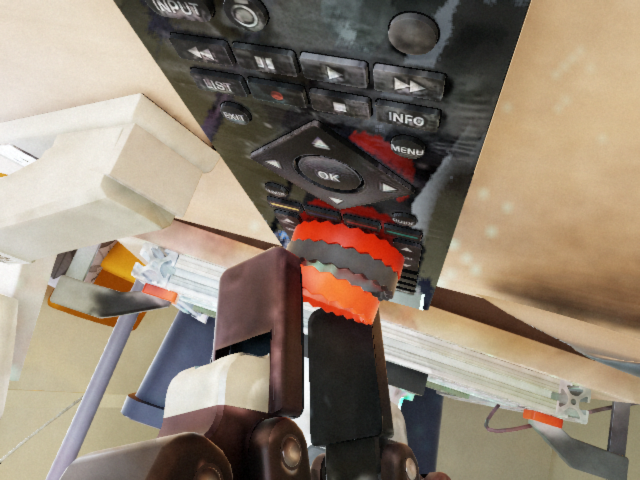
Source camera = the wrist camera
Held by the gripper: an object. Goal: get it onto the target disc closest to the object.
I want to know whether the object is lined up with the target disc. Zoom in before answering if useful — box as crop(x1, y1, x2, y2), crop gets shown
crop(170, 110, 460, 400)
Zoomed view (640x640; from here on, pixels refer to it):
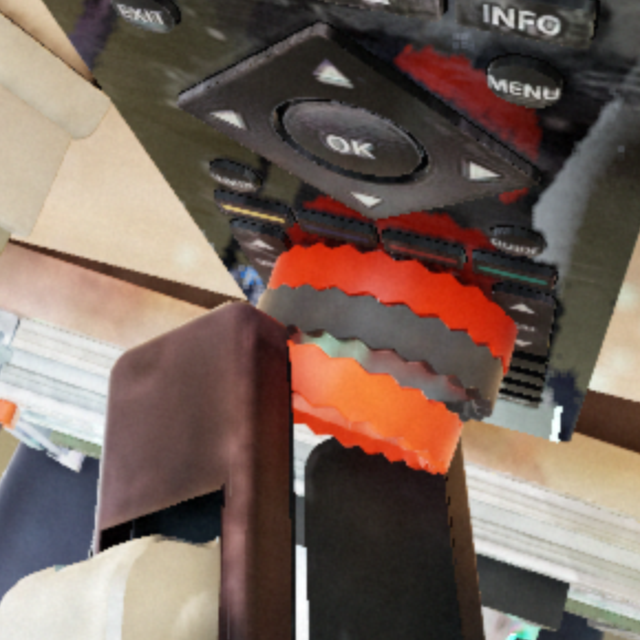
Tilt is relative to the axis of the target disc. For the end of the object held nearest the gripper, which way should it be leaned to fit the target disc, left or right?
right
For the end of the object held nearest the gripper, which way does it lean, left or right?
left
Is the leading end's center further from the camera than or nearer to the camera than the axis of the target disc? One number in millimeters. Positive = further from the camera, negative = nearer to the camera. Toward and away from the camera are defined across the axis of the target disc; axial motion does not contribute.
-8.6
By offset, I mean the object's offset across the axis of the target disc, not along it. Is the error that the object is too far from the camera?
No
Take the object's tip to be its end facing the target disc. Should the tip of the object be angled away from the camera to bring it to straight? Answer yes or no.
yes
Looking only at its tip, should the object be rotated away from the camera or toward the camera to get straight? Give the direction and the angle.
Away from the camera, 4°
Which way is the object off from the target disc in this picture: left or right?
left
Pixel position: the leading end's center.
[334, 373]
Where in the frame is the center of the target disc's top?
[366, 379]
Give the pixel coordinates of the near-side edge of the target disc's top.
[378, 350]
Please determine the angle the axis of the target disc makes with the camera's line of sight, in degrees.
78
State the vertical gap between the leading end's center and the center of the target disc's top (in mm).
2.3
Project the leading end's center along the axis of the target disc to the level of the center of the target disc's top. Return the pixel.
[340, 355]
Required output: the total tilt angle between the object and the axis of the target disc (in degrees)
6
